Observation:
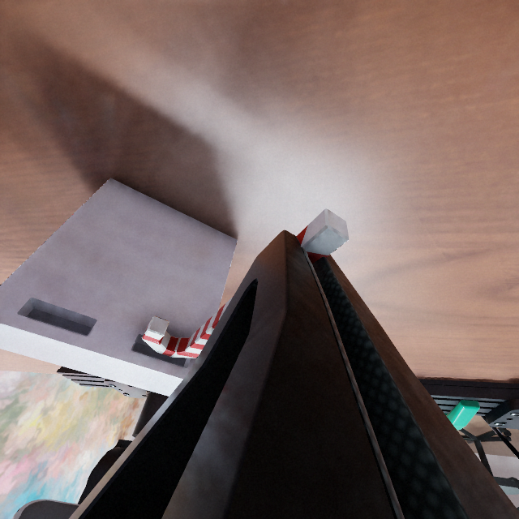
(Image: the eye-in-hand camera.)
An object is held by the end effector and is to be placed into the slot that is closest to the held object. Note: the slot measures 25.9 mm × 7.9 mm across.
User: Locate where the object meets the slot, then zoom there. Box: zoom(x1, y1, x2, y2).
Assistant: zoom(80, 230, 260, 410)
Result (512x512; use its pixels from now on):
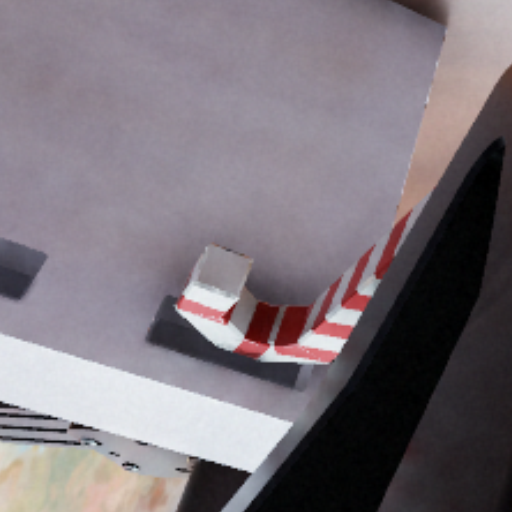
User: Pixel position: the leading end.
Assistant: (245, 334)
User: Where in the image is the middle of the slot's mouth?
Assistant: (235, 343)
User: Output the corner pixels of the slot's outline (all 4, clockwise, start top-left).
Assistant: (165, 293), (319, 345), (304, 393), (142, 341)
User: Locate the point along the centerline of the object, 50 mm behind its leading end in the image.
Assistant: (374, 200)
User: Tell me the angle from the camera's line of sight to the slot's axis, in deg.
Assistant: 21 degrees
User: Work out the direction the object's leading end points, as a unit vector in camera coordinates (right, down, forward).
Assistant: [-0.53, 0.53, 0.66]
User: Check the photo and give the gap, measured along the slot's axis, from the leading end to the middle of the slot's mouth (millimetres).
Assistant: 1.0 mm
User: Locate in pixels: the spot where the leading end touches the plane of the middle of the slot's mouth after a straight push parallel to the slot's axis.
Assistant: (243, 336)
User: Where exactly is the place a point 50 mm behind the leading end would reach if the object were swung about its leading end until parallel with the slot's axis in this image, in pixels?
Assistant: (352, 188)
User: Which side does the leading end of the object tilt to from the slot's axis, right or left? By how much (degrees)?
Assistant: Left, 3 degrees
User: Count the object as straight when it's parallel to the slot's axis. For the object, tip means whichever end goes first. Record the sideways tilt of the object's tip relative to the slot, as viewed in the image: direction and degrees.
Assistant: Left, 3°
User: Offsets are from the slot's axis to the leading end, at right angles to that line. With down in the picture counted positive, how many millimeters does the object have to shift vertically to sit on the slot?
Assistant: 1.4 mm
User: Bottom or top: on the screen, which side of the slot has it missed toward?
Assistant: top
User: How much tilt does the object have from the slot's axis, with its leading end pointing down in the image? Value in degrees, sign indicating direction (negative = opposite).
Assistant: -1
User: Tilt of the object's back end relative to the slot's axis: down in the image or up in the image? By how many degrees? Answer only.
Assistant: Down, 1 degree
